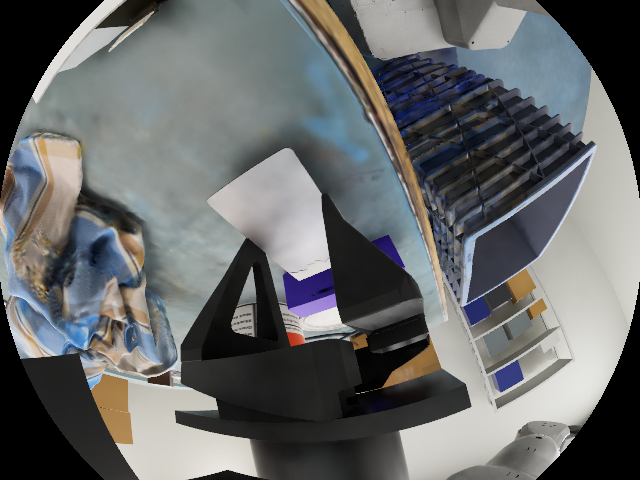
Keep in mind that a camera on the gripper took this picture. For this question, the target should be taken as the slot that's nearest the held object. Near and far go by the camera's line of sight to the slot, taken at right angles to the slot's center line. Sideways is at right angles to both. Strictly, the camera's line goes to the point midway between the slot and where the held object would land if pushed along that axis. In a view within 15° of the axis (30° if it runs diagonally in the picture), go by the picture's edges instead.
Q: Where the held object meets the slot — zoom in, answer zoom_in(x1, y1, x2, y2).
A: zoom_in(200, 110, 430, 340)
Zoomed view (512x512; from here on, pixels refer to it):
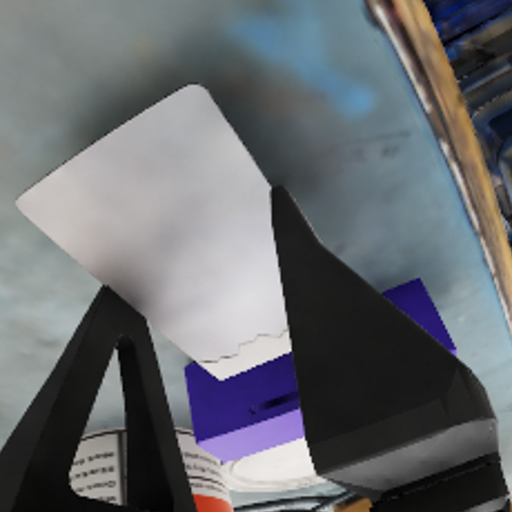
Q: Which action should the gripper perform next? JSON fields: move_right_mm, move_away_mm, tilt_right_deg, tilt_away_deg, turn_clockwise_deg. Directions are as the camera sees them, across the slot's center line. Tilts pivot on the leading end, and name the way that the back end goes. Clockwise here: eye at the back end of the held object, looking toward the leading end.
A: {"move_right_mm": 0.6, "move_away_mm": 0.2, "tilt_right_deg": 7, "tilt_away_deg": -5, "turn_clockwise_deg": -2}
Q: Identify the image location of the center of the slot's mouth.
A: x=310, y=389
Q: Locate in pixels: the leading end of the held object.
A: x=285, y=351
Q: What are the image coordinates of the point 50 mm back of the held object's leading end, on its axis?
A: x=203, y=263
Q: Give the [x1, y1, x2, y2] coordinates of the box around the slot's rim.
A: [247, 362, 375, 415]
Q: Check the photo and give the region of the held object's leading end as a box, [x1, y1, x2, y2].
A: [219, 319, 355, 381]
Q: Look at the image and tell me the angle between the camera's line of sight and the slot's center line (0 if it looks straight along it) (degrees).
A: 26.4°
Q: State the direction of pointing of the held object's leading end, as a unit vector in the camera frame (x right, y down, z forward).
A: [0.44, 0.54, 0.71]
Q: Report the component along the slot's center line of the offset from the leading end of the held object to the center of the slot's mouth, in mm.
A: 34.4 mm
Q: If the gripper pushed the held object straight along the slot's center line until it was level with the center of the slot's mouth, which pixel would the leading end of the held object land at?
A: x=309, y=391
